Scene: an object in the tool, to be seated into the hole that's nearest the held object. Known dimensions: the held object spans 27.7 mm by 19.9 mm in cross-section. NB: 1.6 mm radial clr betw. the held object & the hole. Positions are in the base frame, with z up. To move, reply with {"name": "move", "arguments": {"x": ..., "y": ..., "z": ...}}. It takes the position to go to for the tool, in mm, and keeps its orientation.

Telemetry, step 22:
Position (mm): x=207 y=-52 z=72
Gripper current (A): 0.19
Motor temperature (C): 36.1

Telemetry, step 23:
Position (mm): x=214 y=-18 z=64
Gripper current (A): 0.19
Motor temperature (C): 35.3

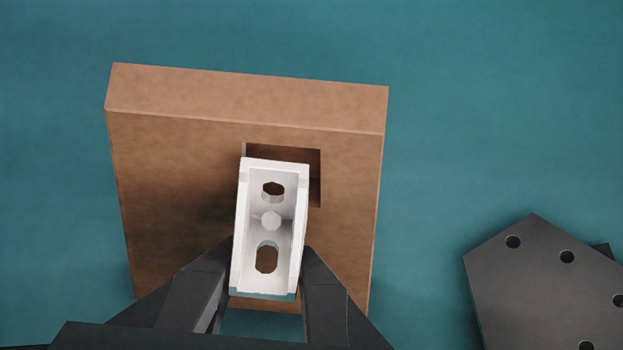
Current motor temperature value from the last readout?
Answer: 35.3 C
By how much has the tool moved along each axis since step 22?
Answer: x=7 y=34 z=-8
